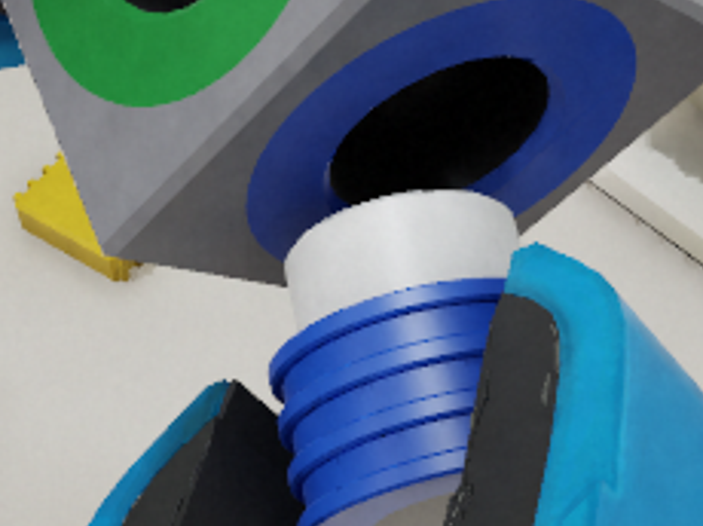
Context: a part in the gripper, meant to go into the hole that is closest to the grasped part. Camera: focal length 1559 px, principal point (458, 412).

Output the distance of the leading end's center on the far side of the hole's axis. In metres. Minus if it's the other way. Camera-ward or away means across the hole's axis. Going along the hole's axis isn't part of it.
0.0021

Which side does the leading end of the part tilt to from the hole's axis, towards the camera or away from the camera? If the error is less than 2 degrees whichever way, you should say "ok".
towards

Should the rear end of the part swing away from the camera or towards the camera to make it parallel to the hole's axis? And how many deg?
towards, 4 degrees
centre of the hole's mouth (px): (445, 147)
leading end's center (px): (398, 241)
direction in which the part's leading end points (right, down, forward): [-0.22, -0.93, 0.29]
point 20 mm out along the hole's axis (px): (505, 264)
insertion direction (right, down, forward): [-0.41, -0.84, 0.36]
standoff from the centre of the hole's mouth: 0.0086 m
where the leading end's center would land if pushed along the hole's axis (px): (374, 191)
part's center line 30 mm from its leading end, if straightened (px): (489, 426)
